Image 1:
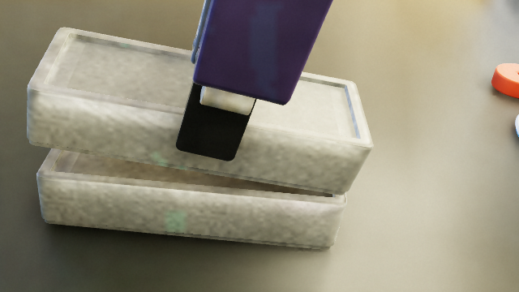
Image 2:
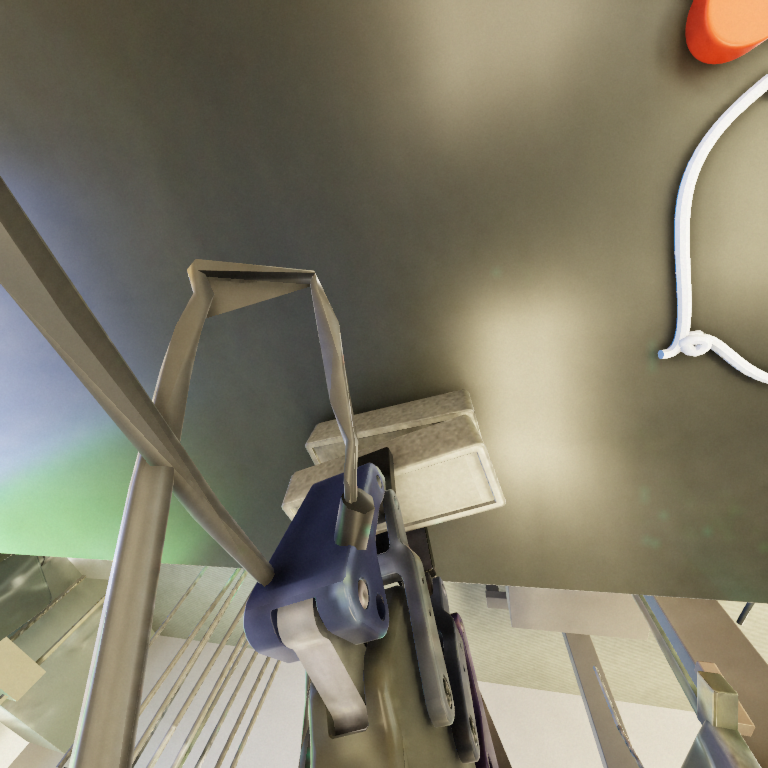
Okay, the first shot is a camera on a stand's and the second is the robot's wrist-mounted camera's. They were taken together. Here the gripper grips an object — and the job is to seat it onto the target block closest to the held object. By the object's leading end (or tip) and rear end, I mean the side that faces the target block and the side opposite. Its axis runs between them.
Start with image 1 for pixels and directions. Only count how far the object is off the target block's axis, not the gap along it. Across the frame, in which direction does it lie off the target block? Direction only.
left
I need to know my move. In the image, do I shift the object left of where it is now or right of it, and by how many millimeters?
Right of it, 1.2 mm
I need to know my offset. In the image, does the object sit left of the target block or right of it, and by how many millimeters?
Left of it, 1.2 mm
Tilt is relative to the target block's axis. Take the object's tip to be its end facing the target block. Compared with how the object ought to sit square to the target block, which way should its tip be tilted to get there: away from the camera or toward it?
Toward it
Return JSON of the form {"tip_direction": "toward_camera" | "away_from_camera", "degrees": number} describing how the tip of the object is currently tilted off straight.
{"tip_direction": "away_from_camera", "degrees": 4.5}
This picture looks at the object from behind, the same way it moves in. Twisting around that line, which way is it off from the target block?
Counterclockwise.
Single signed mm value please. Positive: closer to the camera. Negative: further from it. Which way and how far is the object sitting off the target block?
2.6
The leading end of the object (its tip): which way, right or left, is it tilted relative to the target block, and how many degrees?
Left, 7.3°
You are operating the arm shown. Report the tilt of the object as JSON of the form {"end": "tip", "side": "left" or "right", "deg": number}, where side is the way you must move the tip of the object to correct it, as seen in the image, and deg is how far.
{"end": "tip", "side": "right", "deg": 7.3}
